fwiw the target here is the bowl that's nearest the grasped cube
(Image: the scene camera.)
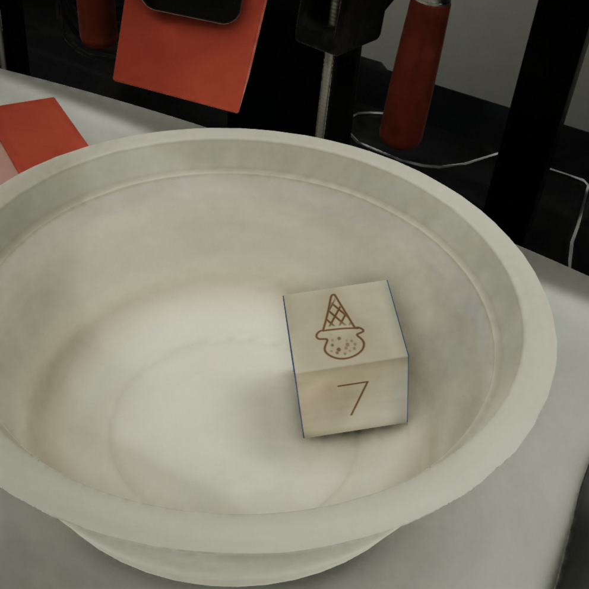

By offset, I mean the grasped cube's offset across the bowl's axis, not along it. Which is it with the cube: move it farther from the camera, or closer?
Move it closer to the camera, 30 mm.

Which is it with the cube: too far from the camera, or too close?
Too far from the camera, 30 mm.

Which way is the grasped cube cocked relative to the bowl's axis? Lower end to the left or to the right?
Left

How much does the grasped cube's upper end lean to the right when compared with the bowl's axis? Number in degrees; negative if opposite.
11

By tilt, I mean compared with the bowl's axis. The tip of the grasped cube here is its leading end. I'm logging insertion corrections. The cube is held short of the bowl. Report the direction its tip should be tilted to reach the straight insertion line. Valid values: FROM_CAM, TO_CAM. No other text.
FROM_CAM

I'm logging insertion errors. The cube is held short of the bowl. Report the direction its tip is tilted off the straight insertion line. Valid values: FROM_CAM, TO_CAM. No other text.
TO_CAM

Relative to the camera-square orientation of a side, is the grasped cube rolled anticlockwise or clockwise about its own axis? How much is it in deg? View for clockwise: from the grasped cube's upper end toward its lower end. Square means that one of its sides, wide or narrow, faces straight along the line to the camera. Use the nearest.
Clockwise, 5°

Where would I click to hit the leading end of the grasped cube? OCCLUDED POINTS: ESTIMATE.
(185, 79)

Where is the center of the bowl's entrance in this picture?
(242, 277)

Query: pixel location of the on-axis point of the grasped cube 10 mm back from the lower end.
(193, 39)

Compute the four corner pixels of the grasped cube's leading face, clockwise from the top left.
(136, 47), (248, 77), (238, 114), (112, 81)

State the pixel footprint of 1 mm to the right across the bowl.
4.0

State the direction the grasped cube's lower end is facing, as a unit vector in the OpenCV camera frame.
[-0.26, 0.82, 0.50]

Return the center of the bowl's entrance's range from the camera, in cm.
20.6 cm

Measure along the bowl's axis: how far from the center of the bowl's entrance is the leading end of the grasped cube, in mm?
38 mm

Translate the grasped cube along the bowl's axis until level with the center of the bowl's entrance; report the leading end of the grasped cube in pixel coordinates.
(186, 207)
